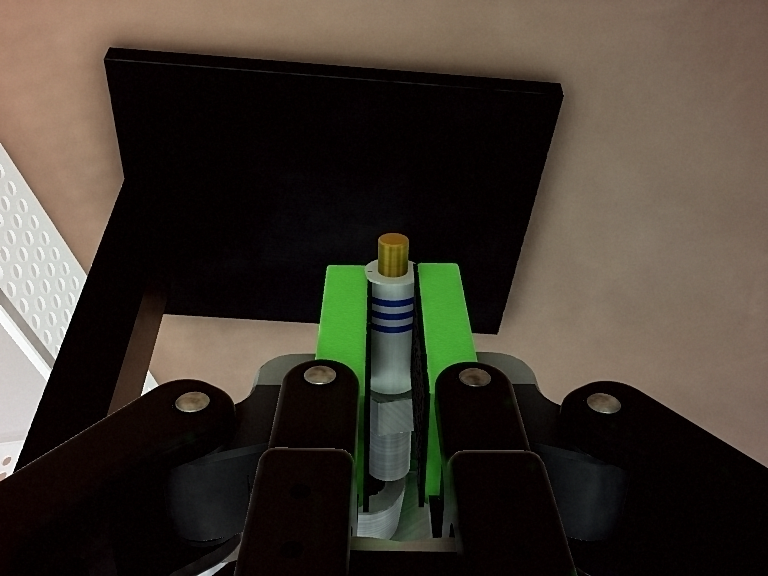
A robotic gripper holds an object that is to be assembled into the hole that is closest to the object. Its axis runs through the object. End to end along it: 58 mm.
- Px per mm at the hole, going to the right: 4.3
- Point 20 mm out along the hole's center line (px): (370, 424)
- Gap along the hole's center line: 4 mm
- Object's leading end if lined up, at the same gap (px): (365, 465)
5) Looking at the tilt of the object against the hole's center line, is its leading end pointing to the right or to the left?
Right
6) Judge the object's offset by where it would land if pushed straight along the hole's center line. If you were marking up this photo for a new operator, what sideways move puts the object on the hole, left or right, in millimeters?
Left, 5 mm
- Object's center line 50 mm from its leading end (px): (392, 274)
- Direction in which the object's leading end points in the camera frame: [-0.02, 0.88, 0.48]
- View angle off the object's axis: 49°
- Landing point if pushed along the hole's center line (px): (386, 478)
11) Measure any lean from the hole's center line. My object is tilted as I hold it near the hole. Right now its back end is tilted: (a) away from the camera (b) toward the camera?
a
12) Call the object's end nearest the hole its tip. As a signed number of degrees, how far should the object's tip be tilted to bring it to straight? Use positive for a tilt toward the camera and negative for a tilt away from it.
-14°
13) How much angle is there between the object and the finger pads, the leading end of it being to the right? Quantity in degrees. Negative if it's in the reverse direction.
0
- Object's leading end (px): (388, 467)
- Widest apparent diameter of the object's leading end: 43 px
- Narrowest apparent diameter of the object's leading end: 29 px
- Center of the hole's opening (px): (363, 476)
